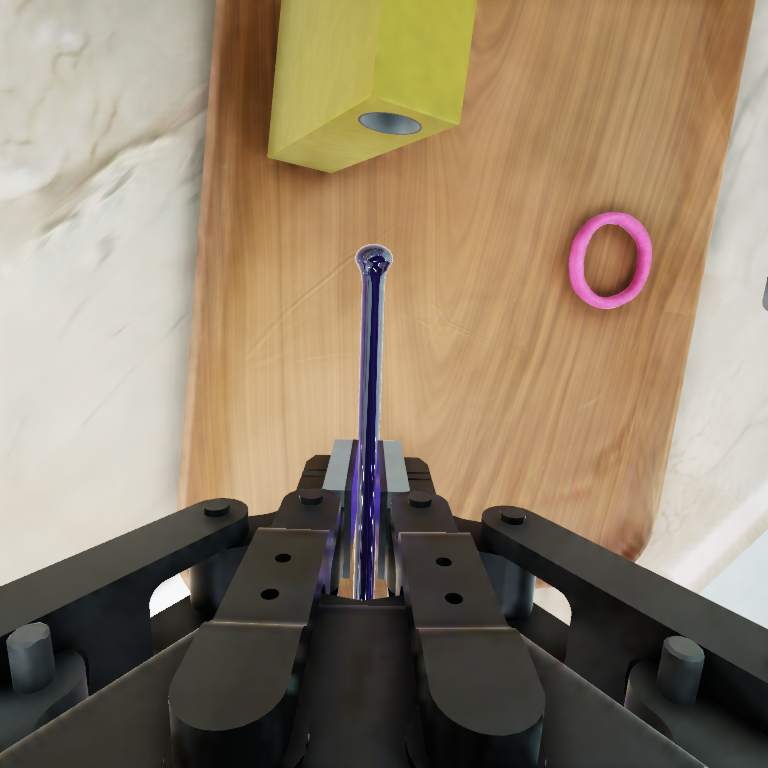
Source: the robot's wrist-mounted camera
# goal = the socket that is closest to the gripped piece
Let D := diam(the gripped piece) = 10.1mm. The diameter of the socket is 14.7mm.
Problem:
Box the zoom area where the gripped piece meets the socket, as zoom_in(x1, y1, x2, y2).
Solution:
zoom_in(270, 30, 610, 370)
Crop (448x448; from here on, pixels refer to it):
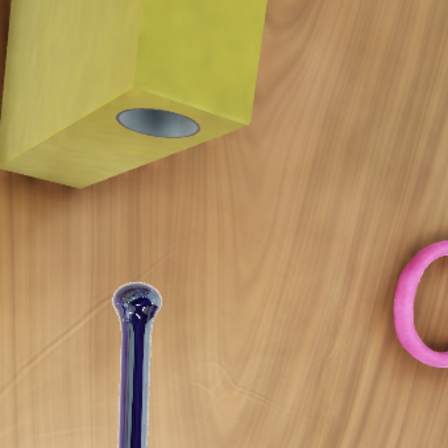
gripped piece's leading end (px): [137, 282]
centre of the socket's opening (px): [158, 123]
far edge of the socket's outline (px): [156, 135]
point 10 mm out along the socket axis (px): [151, 179]
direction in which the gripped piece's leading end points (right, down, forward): [0.03, -0.99, -0.14]
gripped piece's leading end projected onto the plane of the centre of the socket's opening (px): [155, 137]
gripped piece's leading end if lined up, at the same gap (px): [139, 278]
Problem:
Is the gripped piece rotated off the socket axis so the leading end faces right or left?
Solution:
left
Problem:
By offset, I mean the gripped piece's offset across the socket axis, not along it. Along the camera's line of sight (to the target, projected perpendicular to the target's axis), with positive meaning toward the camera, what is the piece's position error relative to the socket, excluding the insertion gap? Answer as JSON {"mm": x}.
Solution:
{"mm": -8.5}
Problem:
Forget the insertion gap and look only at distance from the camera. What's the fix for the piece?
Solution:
Move it toward the camera.
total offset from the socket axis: 8.5 mm
